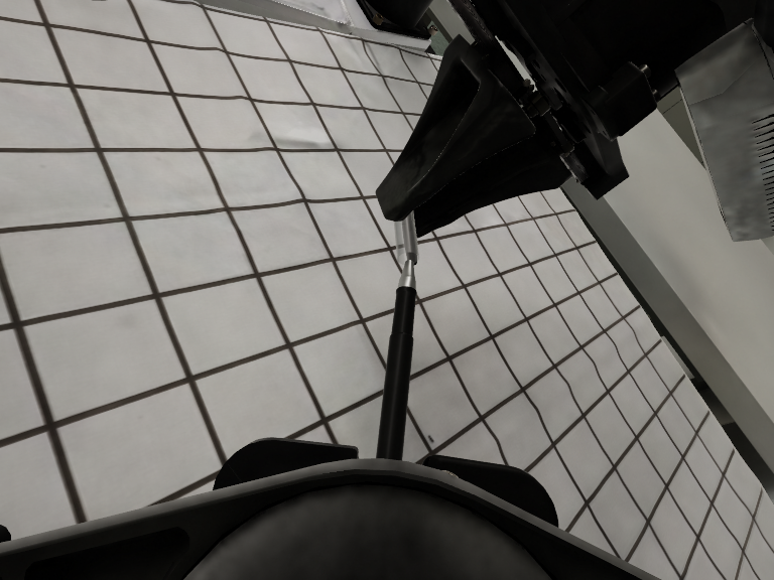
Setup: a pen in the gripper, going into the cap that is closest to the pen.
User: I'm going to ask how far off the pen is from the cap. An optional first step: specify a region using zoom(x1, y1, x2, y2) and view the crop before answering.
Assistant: zoom(330, 210, 440, 320)
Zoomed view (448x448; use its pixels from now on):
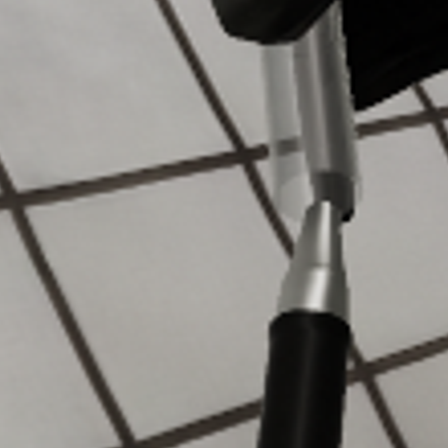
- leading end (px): (323, 209)
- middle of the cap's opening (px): (318, 197)
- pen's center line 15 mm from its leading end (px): (311, 329)
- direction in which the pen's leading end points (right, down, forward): [0.11, -0.83, 0.54]
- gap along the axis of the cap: 4.1 mm
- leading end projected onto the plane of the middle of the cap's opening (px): (319, 177)

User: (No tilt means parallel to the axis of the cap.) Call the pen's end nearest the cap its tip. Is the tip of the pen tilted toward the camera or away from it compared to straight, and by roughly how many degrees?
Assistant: Away from the camera, 3°

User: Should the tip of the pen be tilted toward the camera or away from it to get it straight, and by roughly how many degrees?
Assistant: Toward the camera, 3°

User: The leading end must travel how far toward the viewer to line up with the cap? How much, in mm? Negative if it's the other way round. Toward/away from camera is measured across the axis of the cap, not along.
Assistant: -3.5

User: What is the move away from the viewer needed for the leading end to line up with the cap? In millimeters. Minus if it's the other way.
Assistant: 3.5

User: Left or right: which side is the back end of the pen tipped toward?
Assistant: Left

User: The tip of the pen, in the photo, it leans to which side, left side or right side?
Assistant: right
